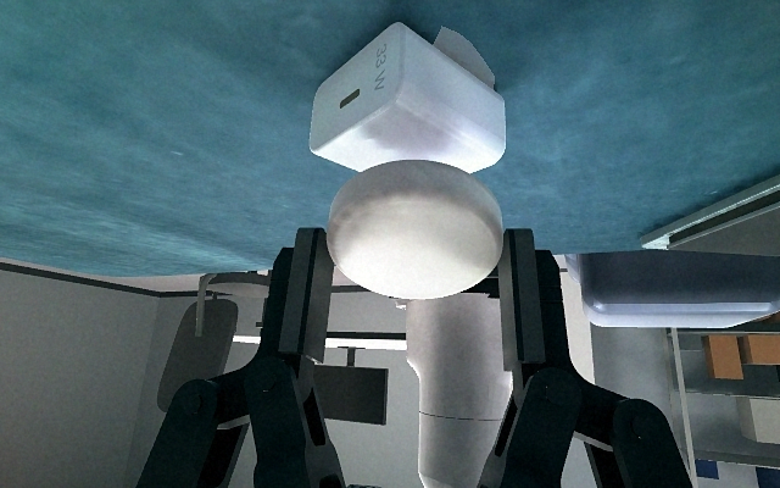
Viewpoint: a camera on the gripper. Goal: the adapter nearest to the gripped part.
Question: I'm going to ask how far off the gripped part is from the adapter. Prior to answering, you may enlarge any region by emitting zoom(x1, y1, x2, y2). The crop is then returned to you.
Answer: zoom(300, 0, 640, 340)
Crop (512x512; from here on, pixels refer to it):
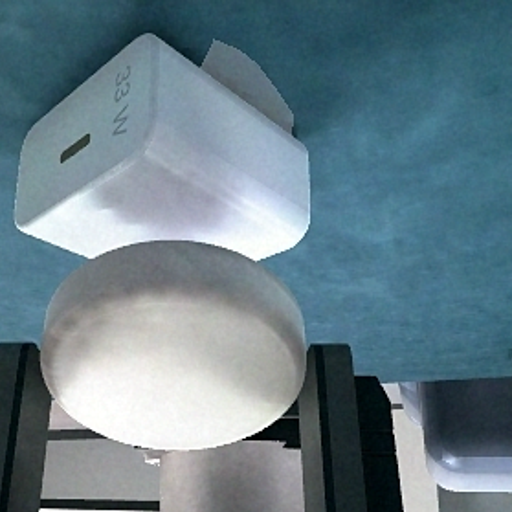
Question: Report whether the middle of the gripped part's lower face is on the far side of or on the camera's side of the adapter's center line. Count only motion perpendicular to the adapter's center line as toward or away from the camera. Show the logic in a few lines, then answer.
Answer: Leading end at (172, 339), adapter at (158, 239)
Gap along the axis ≈ 26.4 mm
Pushed straight on, it lands at (176, 229)
Its miss has a component of 10.6 px towards the camera
Scale that way ≈ 2.04 px/mm
Offset = 10.6 / 2.04 = 5.2 mm
=> camera's side
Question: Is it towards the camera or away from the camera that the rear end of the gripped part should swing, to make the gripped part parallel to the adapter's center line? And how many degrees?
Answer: 24° away
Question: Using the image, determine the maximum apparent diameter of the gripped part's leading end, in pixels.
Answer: 258
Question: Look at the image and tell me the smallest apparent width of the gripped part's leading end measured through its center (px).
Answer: 174
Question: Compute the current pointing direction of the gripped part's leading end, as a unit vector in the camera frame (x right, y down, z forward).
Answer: [0.07, -0.77, 0.63]
